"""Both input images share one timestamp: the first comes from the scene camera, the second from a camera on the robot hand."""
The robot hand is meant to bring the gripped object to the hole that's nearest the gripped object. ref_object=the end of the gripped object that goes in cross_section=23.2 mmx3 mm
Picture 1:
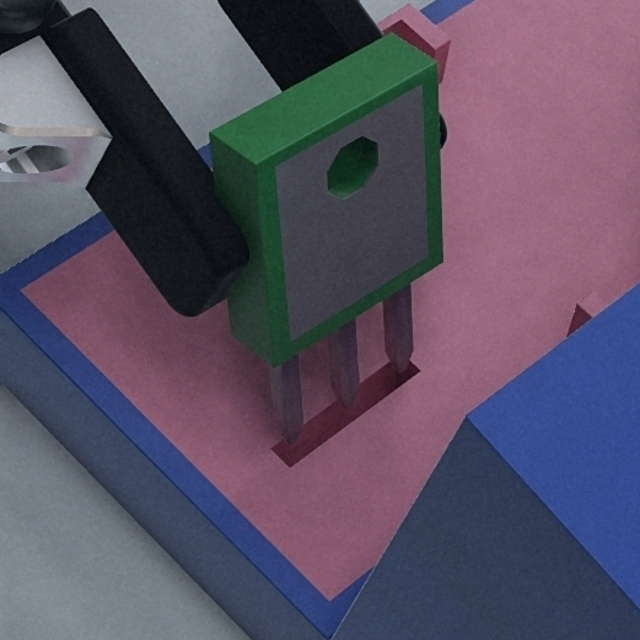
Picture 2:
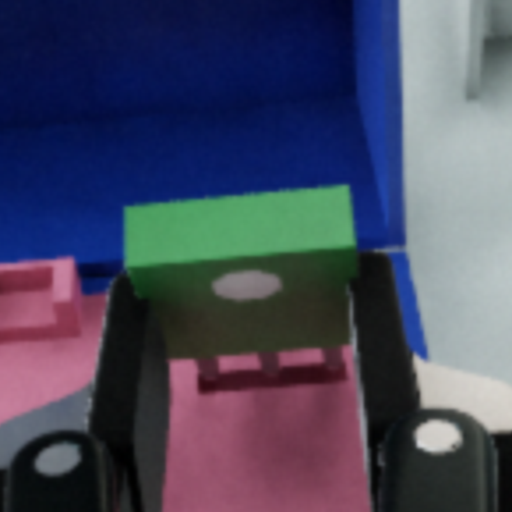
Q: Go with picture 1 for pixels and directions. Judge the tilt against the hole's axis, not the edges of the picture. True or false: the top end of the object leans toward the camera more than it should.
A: False

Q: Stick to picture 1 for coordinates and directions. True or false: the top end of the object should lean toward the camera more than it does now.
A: True

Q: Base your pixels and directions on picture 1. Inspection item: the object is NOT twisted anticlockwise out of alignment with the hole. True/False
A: True

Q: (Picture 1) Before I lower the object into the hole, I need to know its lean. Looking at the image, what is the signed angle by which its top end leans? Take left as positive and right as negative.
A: 10°

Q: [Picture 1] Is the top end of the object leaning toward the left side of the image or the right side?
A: Left side

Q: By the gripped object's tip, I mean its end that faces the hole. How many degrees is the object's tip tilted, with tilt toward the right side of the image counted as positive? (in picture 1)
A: 10°
